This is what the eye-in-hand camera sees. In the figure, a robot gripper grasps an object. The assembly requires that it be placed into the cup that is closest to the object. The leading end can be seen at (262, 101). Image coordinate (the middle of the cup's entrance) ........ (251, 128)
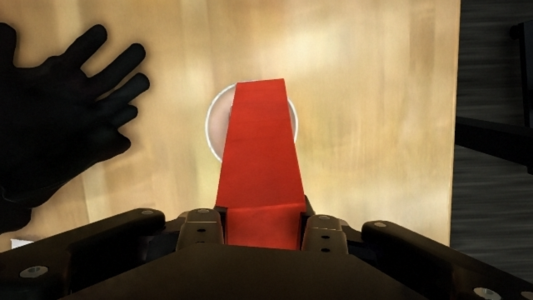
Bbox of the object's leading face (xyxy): [236, 77, 287, 123]
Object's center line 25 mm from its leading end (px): (262, 114)
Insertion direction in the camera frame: [0.00, -0.19, 0.98]
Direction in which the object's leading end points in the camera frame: [-0.02, -0.51, 0.86]
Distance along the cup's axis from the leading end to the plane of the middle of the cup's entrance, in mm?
Can't tell exactly from nearly end-on: probably 3 to 33 mm. A look from the side would help.
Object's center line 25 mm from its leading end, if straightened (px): (262, 103)
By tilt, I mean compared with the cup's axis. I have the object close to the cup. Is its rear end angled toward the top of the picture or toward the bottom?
Bottom
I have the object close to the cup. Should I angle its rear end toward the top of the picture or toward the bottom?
Top
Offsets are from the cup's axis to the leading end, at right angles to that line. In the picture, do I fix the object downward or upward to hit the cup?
Fix it downward in the picture.
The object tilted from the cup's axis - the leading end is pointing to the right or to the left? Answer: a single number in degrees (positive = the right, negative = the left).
-1
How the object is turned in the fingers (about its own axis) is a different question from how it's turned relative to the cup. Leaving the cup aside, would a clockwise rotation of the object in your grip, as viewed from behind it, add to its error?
No
